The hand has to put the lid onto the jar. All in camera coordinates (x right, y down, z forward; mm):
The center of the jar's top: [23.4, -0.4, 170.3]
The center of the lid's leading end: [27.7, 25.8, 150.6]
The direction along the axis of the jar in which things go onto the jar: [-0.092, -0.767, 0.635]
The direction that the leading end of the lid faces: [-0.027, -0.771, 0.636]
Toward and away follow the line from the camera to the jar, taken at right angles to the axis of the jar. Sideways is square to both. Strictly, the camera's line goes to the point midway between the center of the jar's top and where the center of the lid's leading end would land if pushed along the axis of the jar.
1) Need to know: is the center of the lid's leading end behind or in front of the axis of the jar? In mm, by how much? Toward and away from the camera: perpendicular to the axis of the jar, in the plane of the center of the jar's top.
1.8 mm behind
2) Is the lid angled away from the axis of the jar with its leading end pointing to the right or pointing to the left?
Right
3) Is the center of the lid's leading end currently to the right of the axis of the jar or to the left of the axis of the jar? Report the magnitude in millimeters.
0.8 mm right
